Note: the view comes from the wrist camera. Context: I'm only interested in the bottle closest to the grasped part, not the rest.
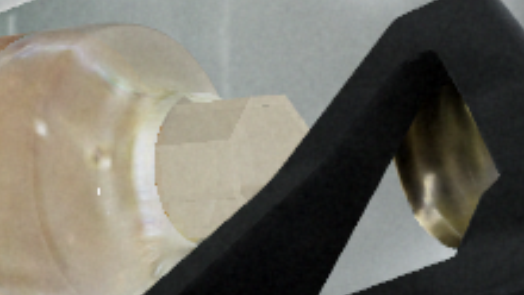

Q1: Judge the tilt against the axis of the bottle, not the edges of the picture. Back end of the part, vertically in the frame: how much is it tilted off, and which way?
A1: 7°, up
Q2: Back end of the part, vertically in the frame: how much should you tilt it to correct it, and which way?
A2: 7°, down
